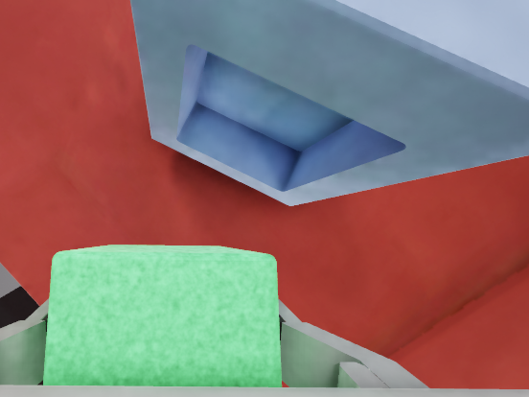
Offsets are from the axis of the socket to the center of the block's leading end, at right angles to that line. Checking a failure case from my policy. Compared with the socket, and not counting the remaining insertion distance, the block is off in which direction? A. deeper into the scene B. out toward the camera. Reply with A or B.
A
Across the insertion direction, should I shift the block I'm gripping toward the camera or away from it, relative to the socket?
I should shift it toward the camera.
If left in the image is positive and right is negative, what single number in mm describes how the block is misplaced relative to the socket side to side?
+11.2 mm
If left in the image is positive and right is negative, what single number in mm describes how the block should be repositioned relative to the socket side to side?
-11.2 mm
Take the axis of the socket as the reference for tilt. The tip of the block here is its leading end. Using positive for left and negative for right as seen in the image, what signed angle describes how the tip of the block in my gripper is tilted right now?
26°
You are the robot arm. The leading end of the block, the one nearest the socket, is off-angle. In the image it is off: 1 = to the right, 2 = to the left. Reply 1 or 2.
2
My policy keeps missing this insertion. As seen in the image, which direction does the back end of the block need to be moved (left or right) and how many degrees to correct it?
Left, 26 degrees
